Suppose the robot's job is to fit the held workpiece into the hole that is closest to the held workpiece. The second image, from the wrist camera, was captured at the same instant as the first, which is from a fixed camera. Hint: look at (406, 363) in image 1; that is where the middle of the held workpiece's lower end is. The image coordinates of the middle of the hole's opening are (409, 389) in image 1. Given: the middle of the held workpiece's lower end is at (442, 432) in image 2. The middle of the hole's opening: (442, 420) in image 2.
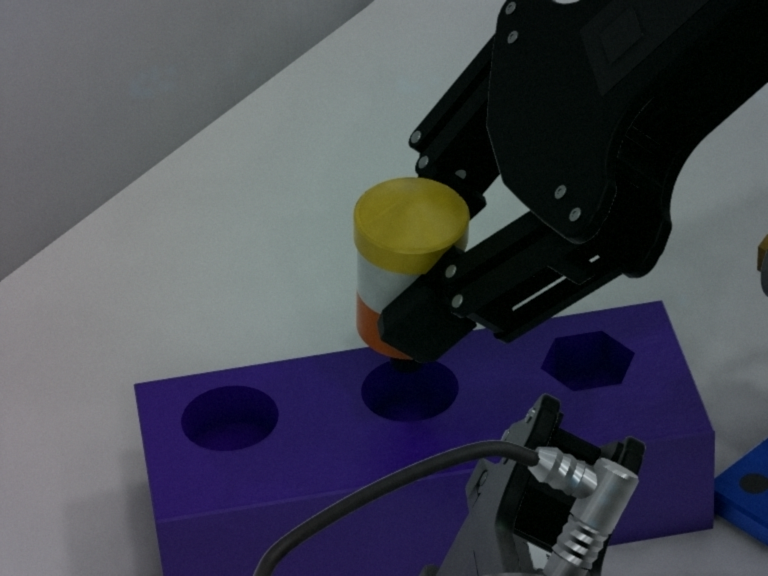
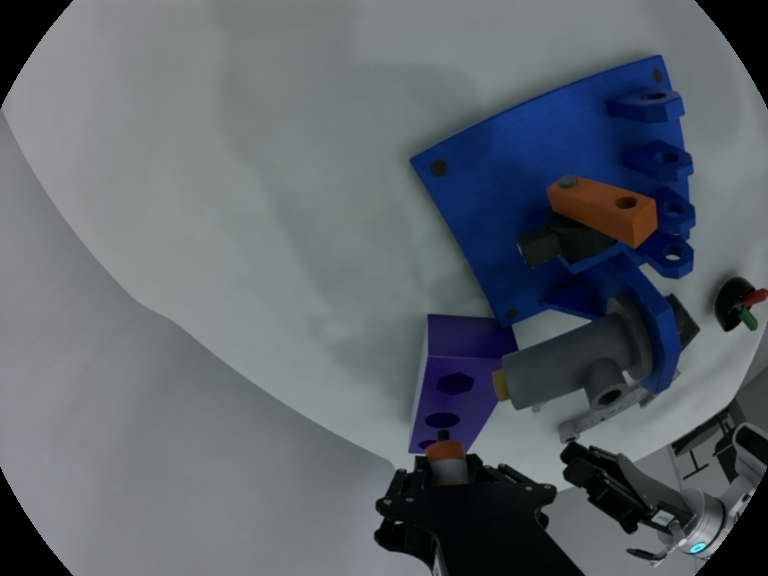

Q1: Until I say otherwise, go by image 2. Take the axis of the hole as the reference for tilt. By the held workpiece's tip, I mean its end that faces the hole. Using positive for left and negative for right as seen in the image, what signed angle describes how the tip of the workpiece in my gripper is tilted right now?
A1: 5°

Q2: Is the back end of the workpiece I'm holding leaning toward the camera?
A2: Yes.

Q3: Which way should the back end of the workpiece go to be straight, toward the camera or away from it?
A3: Away from the camera, by 3°.

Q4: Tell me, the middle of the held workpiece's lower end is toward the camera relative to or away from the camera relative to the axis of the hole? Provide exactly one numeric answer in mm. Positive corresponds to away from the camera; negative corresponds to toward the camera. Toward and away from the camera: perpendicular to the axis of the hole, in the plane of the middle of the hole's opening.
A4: 0

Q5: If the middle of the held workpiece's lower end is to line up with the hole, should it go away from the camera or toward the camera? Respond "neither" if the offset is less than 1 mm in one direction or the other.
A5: neither

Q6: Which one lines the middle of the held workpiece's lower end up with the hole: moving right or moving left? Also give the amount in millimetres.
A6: 0 mm
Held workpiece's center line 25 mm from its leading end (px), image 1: (409, 292)
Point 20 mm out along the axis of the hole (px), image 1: (405, 331)
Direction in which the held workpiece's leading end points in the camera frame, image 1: [-0.02, 0.74, 0.68]
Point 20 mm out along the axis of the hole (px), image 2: (442, 445)
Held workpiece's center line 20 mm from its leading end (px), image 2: (445, 456)
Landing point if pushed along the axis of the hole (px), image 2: (442, 421)
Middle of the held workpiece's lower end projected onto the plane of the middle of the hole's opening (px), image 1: (408, 389)

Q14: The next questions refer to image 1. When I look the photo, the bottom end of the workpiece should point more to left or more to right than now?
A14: right

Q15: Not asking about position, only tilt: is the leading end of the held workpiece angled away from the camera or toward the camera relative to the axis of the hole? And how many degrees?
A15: 4° away

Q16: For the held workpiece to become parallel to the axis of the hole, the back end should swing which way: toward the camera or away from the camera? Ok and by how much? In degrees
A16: 4° away
